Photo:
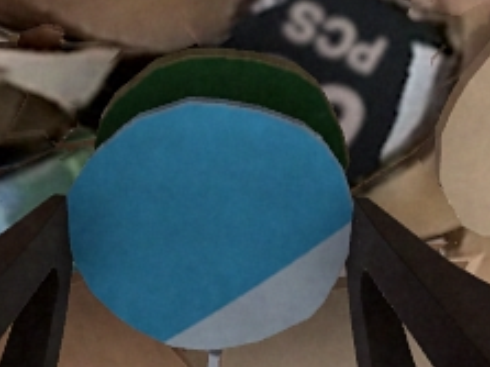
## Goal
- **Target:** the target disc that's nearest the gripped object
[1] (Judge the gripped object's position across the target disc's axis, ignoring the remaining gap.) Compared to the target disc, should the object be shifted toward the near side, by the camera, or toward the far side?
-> Toward the near side, 9.1 mm.

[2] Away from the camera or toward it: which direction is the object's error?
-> Away from the camera.

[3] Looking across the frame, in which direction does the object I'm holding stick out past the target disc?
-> To the left.

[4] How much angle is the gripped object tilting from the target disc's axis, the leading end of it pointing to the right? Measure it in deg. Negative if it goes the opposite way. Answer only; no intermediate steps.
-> 0
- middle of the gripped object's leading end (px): x=209, y=229

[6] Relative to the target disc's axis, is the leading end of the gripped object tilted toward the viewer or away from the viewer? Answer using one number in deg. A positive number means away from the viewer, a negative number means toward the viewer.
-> 12

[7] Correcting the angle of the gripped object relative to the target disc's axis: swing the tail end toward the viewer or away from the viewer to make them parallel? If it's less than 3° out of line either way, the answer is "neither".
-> away
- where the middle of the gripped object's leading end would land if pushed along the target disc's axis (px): x=209, y=210
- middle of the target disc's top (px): x=221, y=173
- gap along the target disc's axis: 6.6 mm
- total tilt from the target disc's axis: 12°
